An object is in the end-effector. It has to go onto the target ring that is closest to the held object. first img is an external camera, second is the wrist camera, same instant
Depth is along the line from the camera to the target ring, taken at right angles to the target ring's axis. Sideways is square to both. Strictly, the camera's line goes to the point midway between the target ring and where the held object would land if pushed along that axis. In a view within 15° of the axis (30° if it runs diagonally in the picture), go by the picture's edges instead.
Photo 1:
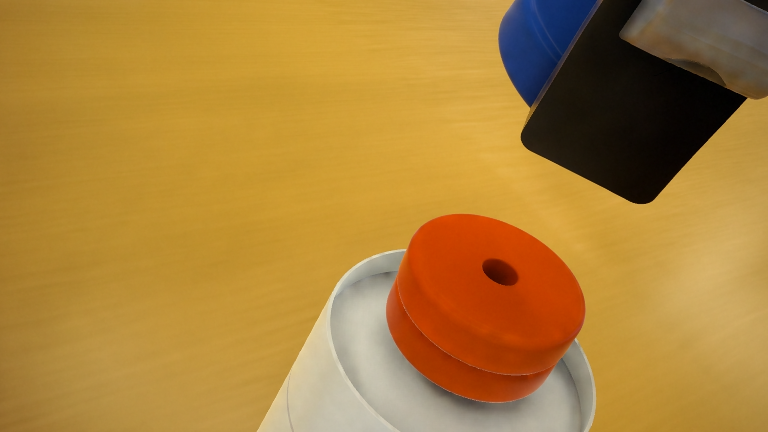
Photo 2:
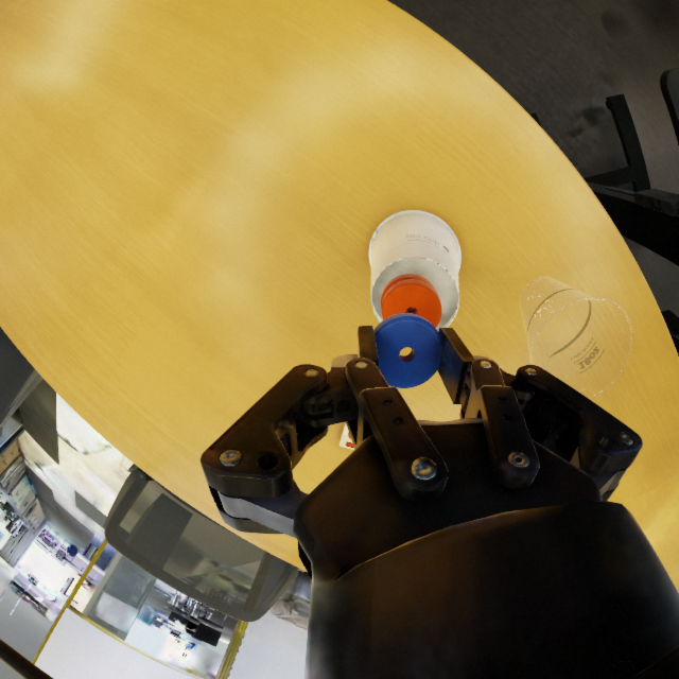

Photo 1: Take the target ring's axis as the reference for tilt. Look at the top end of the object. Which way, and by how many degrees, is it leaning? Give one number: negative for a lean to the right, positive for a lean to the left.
-13°

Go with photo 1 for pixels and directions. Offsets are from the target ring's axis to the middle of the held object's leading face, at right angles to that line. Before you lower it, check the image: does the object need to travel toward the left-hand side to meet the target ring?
No

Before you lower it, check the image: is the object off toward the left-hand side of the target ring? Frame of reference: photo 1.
Yes

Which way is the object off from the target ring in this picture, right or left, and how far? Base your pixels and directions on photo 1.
Left, 1.8 mm

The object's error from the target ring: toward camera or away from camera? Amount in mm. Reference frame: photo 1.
Away from camera, 3.0 mm.

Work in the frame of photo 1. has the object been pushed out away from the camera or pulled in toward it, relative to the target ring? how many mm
pushed out away from the camera, 3.0 mm

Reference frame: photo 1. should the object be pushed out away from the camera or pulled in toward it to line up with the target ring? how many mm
pulled in toward the camera, 3.0 mm

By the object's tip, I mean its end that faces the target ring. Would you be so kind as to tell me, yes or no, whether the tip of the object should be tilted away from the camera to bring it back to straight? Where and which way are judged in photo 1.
No
